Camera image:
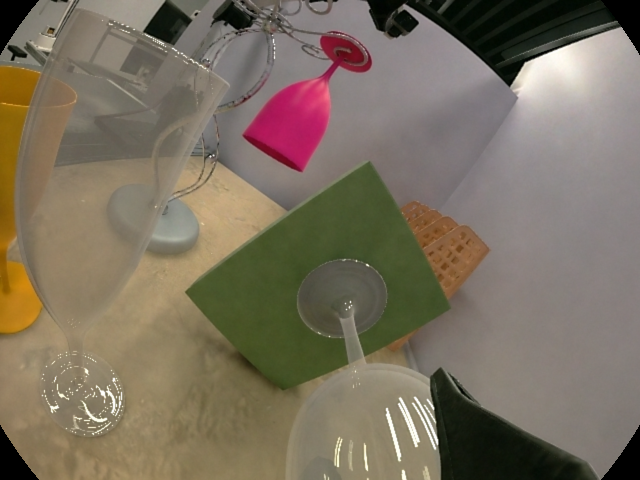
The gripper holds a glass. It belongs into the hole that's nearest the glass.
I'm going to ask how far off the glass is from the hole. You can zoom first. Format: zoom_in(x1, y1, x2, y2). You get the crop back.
zoom_in(100, 150, 430, 480)
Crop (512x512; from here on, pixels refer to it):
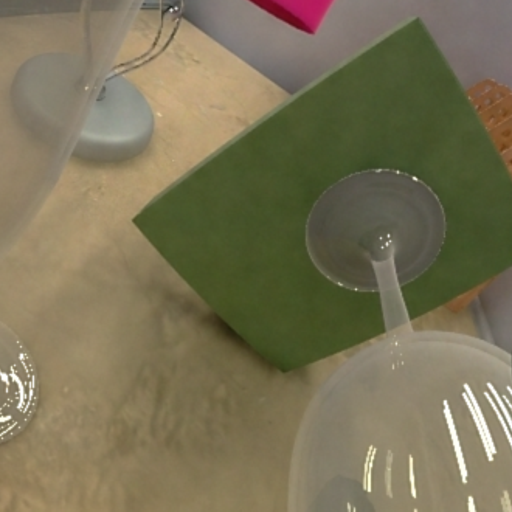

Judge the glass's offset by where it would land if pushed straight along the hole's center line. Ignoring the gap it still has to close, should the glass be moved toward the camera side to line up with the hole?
No

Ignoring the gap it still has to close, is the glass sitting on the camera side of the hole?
Yes

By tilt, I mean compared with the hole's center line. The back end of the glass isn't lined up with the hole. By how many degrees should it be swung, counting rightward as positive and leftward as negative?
-5°

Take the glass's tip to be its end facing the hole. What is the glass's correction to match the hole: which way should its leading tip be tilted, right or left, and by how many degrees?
Right, 5 degrees
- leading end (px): [376, 234]
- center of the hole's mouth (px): [378, 233]
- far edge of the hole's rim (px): [382, 287]
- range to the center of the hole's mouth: 20.5 cm
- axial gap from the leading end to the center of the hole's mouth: 6.4 mm
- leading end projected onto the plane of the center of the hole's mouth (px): [375, 227]
